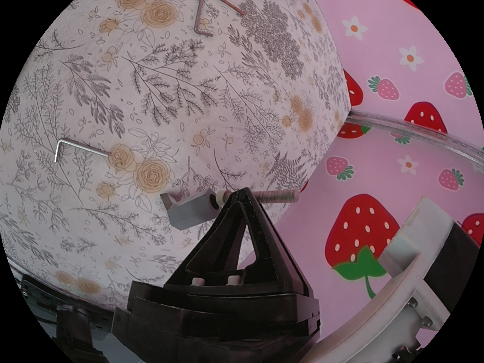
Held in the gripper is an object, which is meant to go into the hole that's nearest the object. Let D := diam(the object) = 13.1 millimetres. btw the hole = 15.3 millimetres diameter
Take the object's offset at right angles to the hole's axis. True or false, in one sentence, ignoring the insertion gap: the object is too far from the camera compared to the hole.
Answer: False, it is not too far from the camera.
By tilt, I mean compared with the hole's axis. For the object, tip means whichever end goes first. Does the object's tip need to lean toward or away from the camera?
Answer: It needs to lean toward the camera.
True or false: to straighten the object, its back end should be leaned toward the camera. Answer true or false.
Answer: false
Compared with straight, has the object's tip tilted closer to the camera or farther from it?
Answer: Farther from the camera.
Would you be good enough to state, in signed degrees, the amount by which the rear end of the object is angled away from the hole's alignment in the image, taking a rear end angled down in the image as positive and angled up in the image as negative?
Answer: +15°
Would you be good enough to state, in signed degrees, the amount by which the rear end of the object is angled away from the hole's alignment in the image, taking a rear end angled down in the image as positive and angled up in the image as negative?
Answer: +15°
